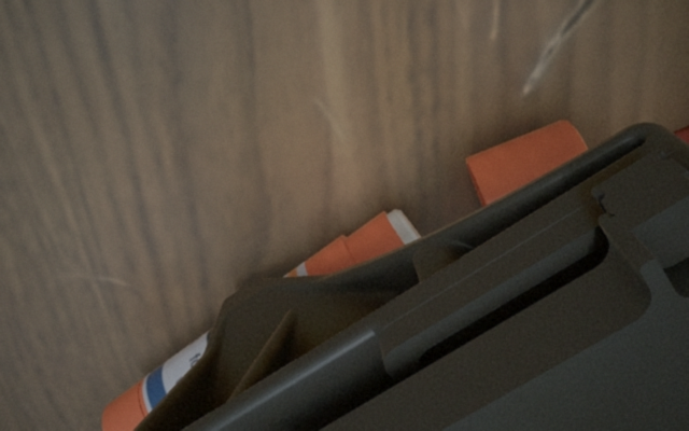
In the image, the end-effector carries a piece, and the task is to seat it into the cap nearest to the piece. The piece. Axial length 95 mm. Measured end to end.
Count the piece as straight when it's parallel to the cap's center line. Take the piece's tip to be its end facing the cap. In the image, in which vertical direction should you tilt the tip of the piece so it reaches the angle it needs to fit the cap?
Down

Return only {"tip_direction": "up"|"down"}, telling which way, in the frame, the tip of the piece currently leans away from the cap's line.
{"tip_direction": "up"}

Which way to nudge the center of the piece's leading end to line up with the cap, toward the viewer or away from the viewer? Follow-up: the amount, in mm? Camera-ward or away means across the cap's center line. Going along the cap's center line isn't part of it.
Hard to tell from this view: somewhere between 20.0 mm toward and 5.0 mm away. A closer look or another angle would help.

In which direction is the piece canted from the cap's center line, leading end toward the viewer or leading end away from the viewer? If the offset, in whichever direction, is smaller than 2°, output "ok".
ok

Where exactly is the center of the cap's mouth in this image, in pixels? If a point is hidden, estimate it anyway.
[484, 206]

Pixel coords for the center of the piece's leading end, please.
[421, 239]

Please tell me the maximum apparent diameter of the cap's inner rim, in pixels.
95

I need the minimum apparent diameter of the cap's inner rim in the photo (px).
4

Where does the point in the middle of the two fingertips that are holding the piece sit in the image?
[273, 323]

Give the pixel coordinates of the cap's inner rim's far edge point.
[483, 207]

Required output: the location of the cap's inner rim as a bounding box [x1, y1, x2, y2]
[467, 162, 502, 250]

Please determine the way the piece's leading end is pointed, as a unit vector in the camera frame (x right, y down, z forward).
[0.81, -0.58, -0.11]

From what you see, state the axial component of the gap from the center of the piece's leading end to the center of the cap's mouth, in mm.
17.8

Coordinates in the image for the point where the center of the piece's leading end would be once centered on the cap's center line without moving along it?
[418, 232]

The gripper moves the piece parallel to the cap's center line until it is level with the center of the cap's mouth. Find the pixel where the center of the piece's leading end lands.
[487, 214]
